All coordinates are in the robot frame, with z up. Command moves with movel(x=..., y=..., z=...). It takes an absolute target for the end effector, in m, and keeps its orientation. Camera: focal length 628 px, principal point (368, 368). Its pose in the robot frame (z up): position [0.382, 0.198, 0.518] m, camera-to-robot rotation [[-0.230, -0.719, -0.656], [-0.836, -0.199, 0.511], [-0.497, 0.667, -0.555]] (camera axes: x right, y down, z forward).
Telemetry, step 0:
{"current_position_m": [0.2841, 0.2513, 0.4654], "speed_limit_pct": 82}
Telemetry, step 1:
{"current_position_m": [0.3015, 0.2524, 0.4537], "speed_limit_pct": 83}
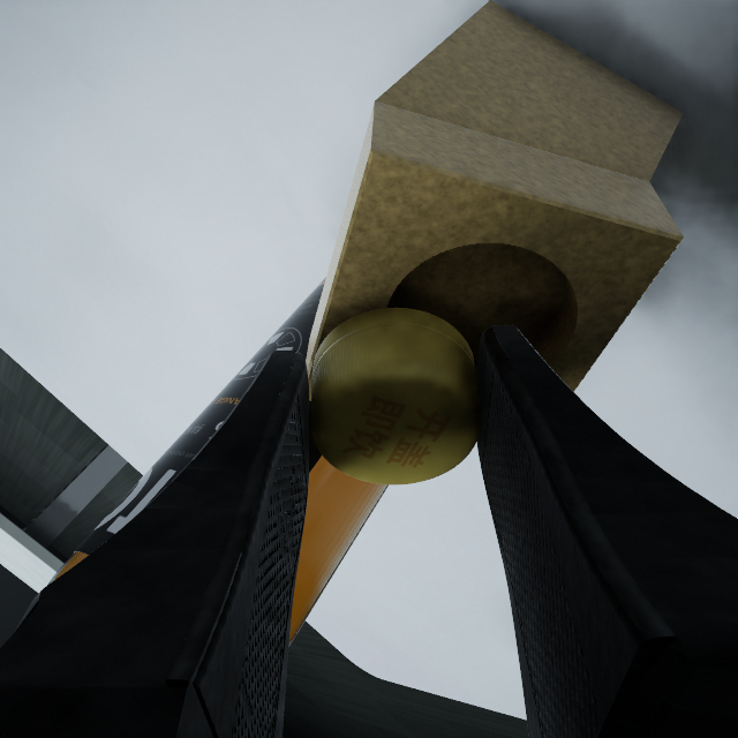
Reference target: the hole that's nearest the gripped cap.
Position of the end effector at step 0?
[0.2841, 0.2513, 0.4654]
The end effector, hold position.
movel(x=0.3015, y=0.2524, z=0.4537)
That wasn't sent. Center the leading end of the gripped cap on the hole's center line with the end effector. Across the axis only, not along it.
movel(x=0.3089, y=0.2369, z=0.4453)
